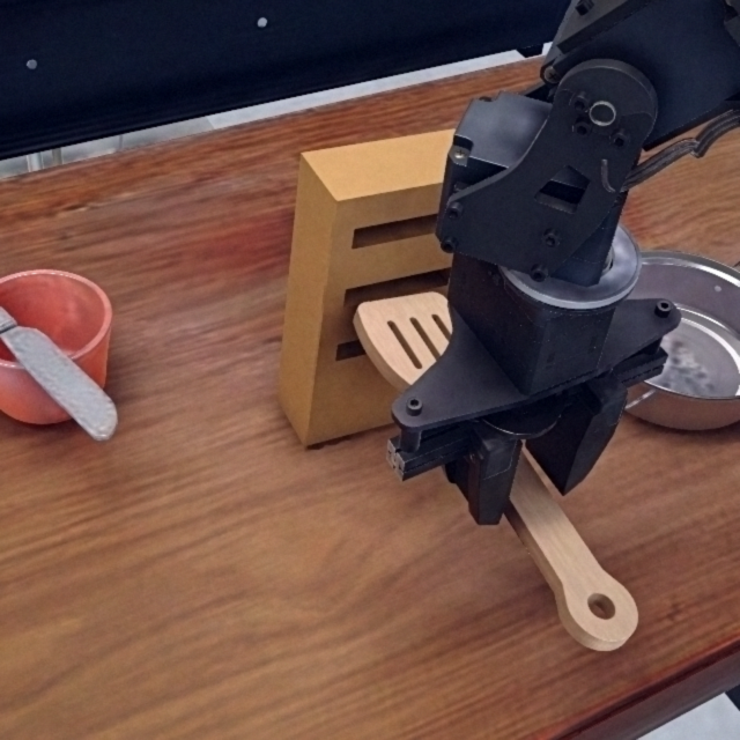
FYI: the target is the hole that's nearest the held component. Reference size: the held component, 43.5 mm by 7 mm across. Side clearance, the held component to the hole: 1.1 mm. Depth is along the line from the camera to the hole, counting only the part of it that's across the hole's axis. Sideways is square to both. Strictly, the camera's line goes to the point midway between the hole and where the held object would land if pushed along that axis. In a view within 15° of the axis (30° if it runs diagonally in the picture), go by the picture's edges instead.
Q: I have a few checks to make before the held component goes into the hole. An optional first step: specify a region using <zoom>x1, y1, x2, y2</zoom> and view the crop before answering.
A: <zoom>230, 170, 690, 630</zoom>
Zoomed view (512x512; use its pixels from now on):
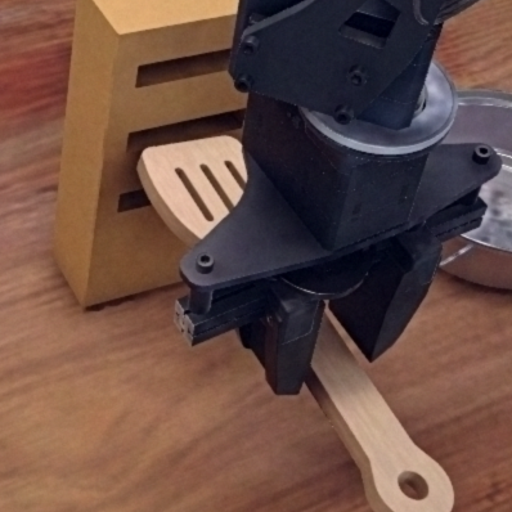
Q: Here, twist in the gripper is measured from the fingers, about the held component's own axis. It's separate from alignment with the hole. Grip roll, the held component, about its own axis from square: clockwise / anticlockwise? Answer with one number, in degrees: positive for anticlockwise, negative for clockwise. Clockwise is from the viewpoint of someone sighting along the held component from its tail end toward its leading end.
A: -12.7
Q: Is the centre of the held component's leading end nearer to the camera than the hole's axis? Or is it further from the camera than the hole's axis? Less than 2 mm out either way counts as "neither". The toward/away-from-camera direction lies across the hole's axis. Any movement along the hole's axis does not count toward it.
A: further
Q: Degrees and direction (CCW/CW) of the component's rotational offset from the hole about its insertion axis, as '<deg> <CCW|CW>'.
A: 6.4 CW
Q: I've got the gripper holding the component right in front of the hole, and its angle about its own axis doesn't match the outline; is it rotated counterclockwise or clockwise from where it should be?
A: It's rotated 6.4° clockwise from where it should be.
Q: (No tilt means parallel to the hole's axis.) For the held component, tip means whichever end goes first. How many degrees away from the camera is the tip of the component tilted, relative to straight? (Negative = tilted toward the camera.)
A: -7.1°
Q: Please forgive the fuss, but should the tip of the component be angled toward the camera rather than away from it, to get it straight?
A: No
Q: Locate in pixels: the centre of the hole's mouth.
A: (186, 130)
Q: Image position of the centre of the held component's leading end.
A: (182, 147)
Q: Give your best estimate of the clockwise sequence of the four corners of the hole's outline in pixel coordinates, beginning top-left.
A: (128, 132), (246, 107), (242, 127), (125, 153)
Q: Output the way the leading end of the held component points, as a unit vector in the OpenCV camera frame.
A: [-0.45, -0.73, 0.51]
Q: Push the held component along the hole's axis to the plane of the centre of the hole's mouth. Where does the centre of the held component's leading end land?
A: (181, 145)
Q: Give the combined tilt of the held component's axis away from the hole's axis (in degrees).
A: 7.5°
